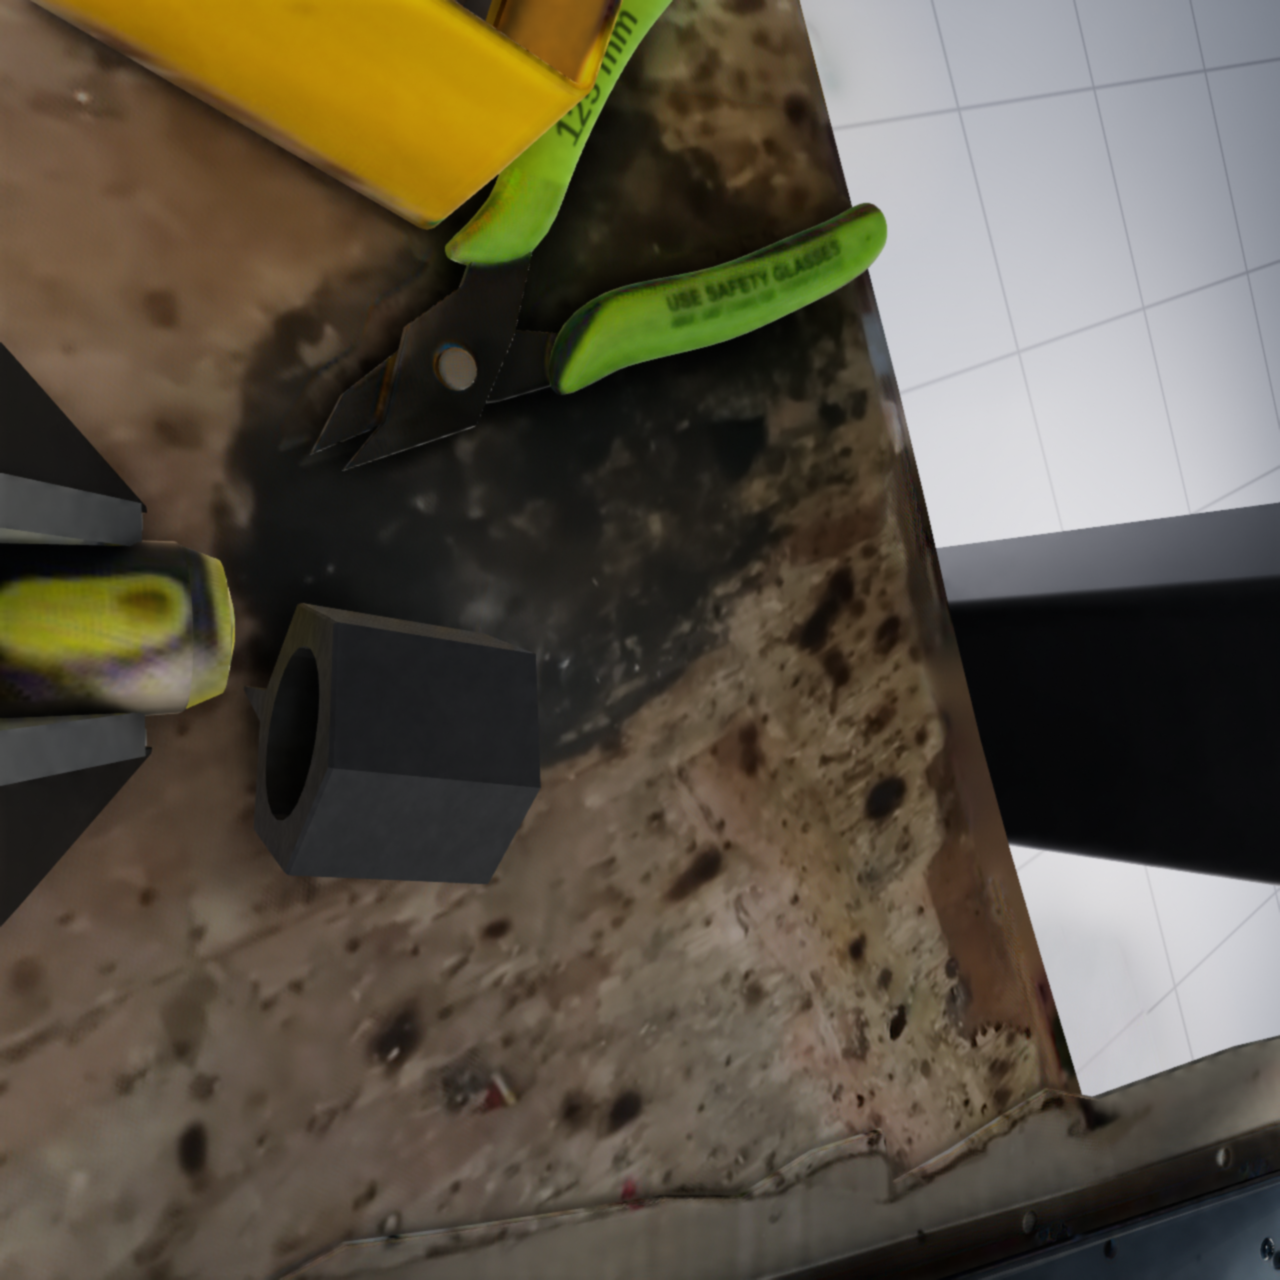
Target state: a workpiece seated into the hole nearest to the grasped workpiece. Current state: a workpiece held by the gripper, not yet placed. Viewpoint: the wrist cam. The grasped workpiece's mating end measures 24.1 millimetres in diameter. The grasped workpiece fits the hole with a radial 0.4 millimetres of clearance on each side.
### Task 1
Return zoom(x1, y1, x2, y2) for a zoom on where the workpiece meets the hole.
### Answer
zoom(0, 350, 580, 930)
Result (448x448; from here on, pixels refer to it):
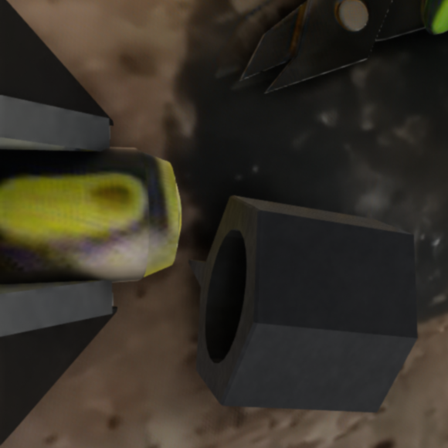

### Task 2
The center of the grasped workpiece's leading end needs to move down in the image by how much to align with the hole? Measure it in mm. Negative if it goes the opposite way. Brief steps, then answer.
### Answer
Leading end at (177, 213), hole at (224, 295)
Gap along the axis ≈ 9.8 mm
Pushed straight in, it lands at (231, 221)
Its miss has a component of 73.8 px up in the image
Scale that way ≈ 5.38 px/mm
Offset = 73.8 / 5.38 = 13.7 mm
=> +13.7

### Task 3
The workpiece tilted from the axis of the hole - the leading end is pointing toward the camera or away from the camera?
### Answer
toward

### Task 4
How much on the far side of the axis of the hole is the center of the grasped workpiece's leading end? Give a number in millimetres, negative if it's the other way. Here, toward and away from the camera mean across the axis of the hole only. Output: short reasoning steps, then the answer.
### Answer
Leading end at (177, 213), hole at (224, 295)
Gap along the axis ≈ 9.8 mm
Pushed straight in, it lands at (231, 221)
Its miss has a component of 5.0 px away from the camera
Scale that way ≈ 1.44 px/mm
Offset = 5.0 / 1.44 = 3.5 mm
=> +3.5

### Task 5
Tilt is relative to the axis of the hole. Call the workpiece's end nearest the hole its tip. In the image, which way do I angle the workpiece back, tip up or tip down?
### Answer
Tip down

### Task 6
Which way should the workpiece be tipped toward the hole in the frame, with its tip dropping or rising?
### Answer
dropping

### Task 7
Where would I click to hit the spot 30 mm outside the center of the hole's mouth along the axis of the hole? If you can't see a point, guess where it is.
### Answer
(45, 275)

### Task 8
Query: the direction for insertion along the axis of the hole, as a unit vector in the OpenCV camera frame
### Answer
[0.84, 0.15, 0.52]

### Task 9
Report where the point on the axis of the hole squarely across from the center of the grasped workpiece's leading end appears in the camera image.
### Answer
(169, 289)
